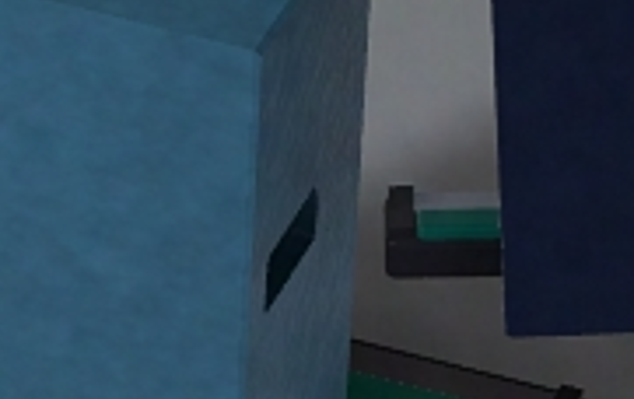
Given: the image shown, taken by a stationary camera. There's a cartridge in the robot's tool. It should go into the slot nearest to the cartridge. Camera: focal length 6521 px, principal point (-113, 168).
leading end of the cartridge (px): (383, 232)
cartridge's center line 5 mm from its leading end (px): (444, 231)
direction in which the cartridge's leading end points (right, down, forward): [-1.00, 0.02, 0.08]
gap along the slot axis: 7 mm
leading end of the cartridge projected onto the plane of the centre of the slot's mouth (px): (309, 213)
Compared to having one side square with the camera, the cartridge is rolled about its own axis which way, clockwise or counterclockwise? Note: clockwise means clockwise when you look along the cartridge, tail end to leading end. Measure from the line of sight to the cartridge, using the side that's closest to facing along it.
counterclockwise
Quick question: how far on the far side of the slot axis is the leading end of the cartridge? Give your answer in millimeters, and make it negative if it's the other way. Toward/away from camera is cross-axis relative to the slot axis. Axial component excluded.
3
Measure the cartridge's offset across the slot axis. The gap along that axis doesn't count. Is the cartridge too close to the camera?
No.
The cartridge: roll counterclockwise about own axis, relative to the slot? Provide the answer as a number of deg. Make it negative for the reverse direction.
-15
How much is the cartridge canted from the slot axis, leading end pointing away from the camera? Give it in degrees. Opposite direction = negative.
-14
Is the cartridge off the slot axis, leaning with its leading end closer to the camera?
yes
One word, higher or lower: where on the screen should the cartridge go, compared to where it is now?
lower
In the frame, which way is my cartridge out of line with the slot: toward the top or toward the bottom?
top
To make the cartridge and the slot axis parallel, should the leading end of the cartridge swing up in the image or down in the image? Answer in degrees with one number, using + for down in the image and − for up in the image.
-15
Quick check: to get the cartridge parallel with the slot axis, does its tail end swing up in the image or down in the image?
down
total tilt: 21°
